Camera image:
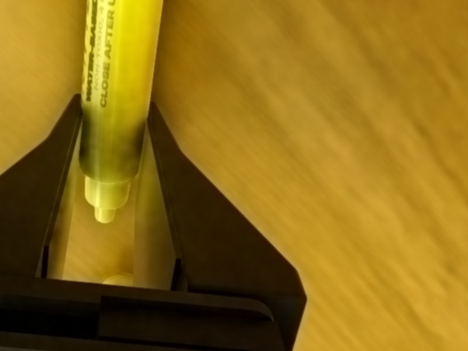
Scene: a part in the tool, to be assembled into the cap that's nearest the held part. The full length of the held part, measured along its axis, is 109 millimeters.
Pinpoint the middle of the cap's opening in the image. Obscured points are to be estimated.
[122, 289]
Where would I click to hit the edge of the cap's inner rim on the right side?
[144, 292]
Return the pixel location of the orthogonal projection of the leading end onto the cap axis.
[132, 221]
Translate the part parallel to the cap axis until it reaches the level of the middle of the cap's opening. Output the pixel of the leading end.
[96, 291]
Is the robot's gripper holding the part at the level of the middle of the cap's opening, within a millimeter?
No
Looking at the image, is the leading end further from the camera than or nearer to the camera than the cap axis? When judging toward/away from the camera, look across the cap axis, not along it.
Nearer
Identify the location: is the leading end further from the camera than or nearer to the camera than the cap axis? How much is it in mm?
2 mm nearer
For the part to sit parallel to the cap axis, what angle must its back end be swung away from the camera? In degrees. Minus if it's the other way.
1
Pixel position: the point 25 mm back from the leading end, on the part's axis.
[110, 147]
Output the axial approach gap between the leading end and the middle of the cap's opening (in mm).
26
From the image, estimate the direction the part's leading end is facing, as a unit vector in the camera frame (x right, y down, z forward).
[-0.07, 0.84, 0.54]
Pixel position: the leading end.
[103, 222]
